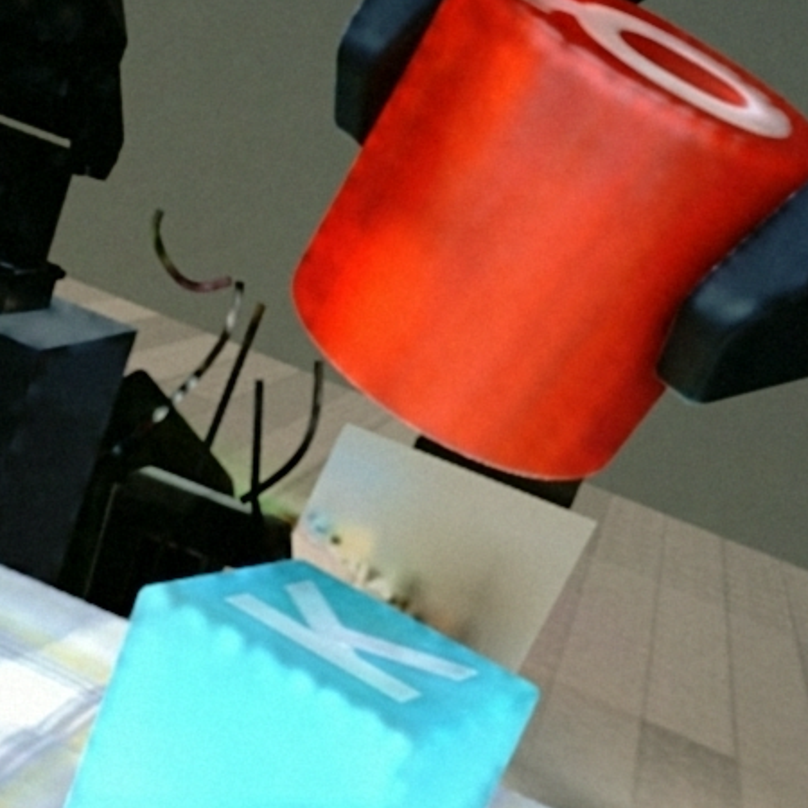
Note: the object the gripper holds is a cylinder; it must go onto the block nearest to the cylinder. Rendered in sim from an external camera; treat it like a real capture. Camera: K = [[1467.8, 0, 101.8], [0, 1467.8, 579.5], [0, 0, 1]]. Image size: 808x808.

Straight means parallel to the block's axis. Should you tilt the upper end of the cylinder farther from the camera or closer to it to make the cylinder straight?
farther
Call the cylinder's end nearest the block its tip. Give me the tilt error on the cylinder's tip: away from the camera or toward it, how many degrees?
Away from the camera, 14.4°
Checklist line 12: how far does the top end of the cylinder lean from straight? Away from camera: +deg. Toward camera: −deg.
-14.4°
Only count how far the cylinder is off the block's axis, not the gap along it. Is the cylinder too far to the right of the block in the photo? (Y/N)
N
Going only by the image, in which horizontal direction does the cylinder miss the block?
Leftward
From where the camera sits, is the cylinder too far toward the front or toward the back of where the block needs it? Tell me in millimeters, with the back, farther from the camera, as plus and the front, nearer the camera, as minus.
-3 mm
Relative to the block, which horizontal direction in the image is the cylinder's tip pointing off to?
Left
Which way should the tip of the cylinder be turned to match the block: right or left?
Right
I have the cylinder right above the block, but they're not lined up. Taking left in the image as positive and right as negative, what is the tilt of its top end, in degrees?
-10.5°
